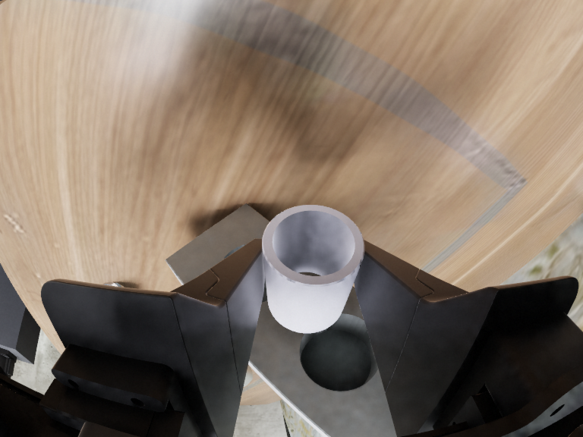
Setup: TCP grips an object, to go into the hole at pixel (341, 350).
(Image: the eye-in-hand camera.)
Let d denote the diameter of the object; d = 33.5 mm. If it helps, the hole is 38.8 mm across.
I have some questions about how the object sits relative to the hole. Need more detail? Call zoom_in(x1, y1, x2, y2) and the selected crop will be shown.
zoom_in(150, 157, 430, 437)
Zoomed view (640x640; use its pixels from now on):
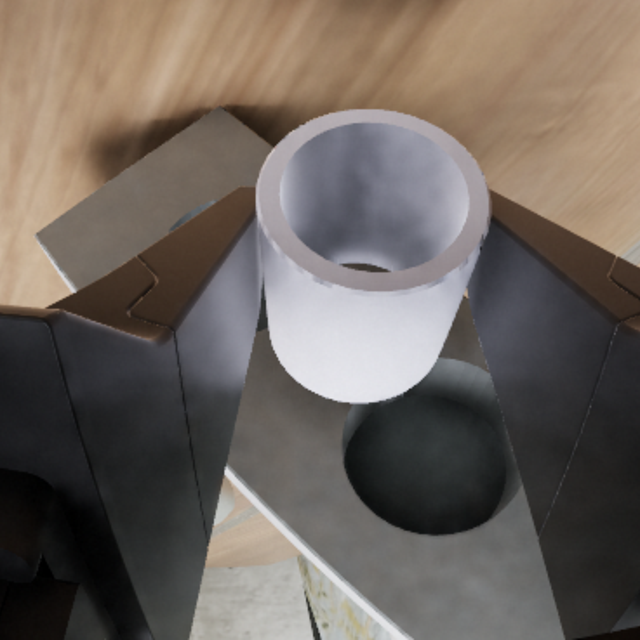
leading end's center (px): (357, 321)
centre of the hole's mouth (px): (437, 443)
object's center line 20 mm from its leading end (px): (364, 267)
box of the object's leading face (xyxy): [268, 248, 443, 403]
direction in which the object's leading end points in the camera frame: [-0.02, 0.67, 0.74]
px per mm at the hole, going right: 4.9
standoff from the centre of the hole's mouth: 19 mm
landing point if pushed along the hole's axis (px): (356, 359)

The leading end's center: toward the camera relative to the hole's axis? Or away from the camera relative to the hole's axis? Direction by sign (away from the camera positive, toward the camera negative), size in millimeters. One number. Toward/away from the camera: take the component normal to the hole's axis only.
16

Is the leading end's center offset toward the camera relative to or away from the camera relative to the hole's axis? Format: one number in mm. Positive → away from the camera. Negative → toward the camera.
16

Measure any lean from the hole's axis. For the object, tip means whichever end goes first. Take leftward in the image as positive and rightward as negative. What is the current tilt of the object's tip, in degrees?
3°

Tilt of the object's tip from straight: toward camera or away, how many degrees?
Toward, 2°

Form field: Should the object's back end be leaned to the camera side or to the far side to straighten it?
The back end should be leaned 2° to the camera side.
